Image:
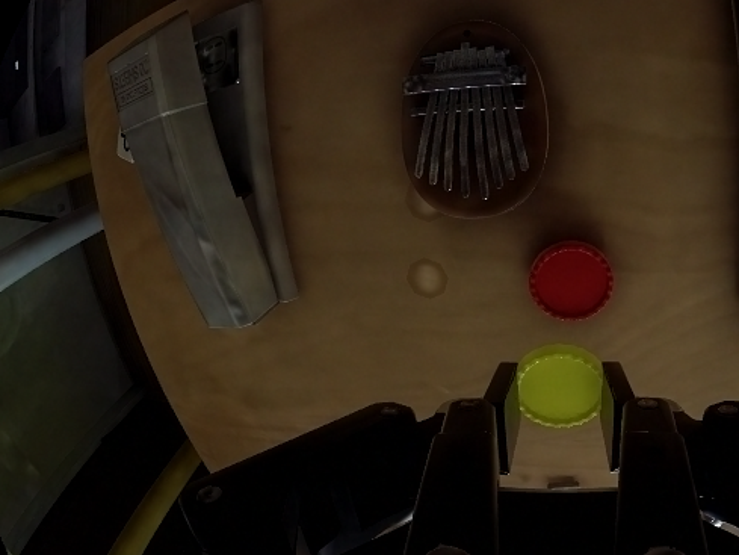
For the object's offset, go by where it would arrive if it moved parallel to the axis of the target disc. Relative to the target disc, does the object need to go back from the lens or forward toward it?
Forward toward the lens, 21.3 mm.

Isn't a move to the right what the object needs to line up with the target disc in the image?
Yes
